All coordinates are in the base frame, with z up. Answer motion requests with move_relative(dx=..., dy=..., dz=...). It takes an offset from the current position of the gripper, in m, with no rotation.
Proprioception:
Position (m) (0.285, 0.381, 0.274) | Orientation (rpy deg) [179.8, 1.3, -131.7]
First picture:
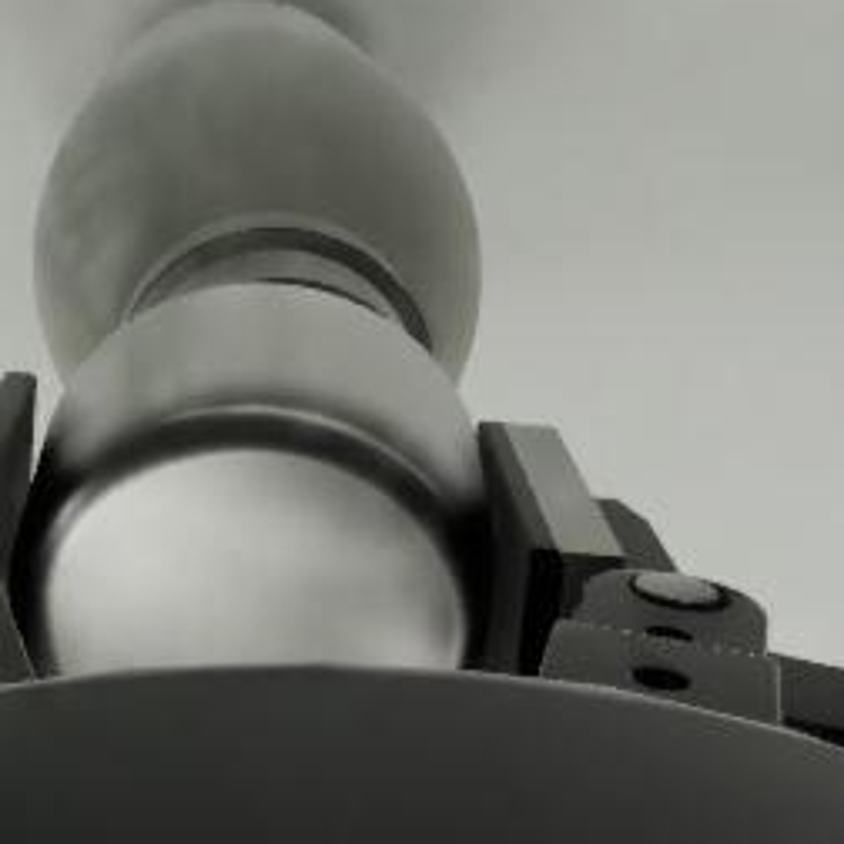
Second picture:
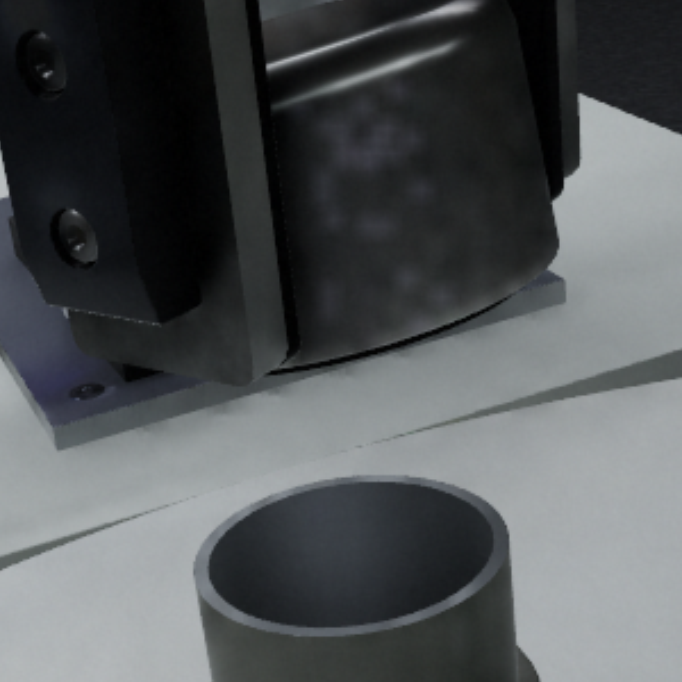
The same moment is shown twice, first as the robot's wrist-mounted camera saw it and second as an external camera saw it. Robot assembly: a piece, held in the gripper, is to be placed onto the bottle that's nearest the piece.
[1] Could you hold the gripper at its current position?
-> move_relative(dx=0.000, dy=0.000, dz=0.000)
